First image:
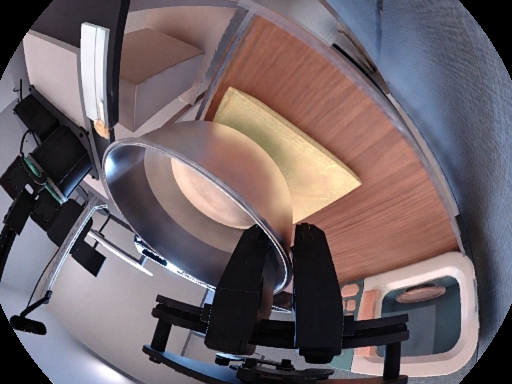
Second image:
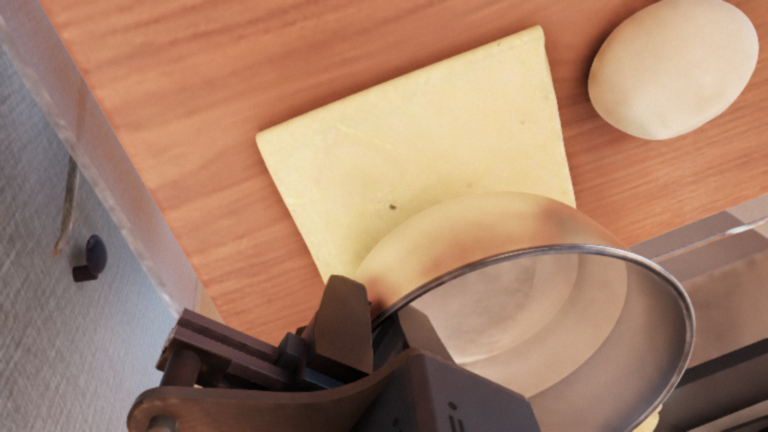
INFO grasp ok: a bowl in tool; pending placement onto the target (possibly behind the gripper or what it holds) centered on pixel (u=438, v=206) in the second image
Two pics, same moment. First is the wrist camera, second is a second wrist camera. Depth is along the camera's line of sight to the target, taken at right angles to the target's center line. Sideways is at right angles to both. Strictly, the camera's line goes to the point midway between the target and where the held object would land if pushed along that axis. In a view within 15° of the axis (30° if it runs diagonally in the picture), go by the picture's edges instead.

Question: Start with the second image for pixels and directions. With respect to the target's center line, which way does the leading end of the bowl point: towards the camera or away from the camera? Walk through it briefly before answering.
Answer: If it were straight, the bowl would be seen about 40° from end-on
It's seen about 47° from end-on
Its tail end leans 47 - 40 = 7° away from the camera, so its leading end points towards the camera
Final answer: Towards

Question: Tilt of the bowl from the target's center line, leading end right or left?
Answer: Right

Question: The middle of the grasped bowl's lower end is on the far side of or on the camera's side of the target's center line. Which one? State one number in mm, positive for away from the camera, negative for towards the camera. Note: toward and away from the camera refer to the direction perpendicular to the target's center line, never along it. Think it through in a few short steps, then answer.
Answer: The second image: leading end at (470, 287), target at (438, 206)
The first image: leading end at (220, 185), target at (261, 183)
Let g be the gap along the axis, d the offset away from the second image's camera, and s the offset to the right in the second image
s ≈ -5.3 mm
In the second image it looks 32.6 mm out along the axis: 0.53 g + 0.85 d + 0.02 s = 32.6
In the first image it looks 10.1 mm out along the axis: 0.76 g - 0.07 d + 0.65 s = 10.1
Solving: g = 20.2 mm, d = 25.9 mm
Final answer: 25.9
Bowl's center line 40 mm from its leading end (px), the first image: (187, 229)
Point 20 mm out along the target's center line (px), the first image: (254, 204)
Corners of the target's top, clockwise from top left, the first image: (231, 88), (364, 184), (277, 233), (188, 184)
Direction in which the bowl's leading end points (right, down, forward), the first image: [0.35, -0.64, 0.69]
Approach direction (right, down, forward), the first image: [0.28, -0.74, 0.61]
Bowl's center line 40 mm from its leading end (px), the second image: (504, 371)
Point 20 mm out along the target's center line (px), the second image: (453, 231)
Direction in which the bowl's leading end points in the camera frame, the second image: [-0.17, -0.59, 0.79]
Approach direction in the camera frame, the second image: [-0.20, -0.47, 0.86]
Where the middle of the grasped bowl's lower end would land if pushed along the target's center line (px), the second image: (454, 259)
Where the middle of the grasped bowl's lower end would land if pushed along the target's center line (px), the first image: (231, 165)
